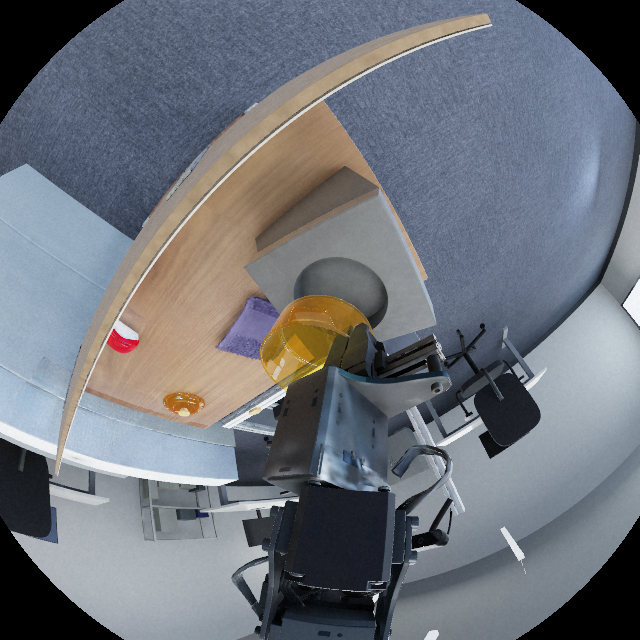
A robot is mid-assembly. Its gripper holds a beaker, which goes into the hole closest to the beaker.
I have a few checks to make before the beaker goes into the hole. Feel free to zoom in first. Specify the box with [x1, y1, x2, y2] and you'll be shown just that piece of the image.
[230, 200, 450, 420]
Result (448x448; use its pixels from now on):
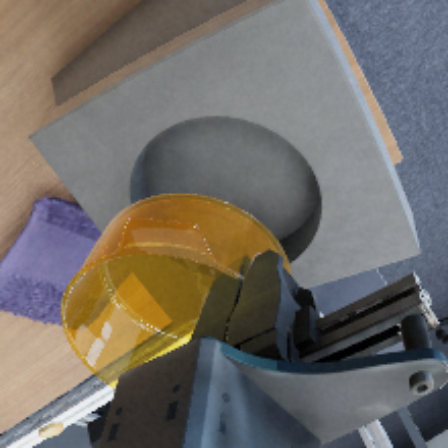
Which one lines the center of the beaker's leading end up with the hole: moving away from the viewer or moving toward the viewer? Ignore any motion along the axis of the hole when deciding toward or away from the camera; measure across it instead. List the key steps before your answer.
Leading end at (193, 275), hole at (223, 205)
Gap along the axis ≈ 26.8 mm
Pushed straight in, it lands at (205, 235)
Its miss has a component of 33.5 px away from the viewer
Scale that way ≈ 1.83 px/mm
Offset = 33.5 / 1.83 = 18.3 mm
So: Toward
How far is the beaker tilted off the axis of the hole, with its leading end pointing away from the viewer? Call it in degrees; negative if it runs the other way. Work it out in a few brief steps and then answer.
If it were straight, the beaker would be seen about 44° from end-on
It's seen about 42° from end-on
Its back end leans 44 - 42 = 2° toward the viewer, so its leading end points away from the viewer
So: 2
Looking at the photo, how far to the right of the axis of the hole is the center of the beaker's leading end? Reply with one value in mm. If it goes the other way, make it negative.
-3.9
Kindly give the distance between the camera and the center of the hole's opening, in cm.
22.3 cm
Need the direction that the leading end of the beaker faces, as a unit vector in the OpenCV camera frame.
[0.21, -0.59, 0.78]
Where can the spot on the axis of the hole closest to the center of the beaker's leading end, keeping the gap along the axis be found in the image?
(212, 244)
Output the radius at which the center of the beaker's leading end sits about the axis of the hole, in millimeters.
18.8
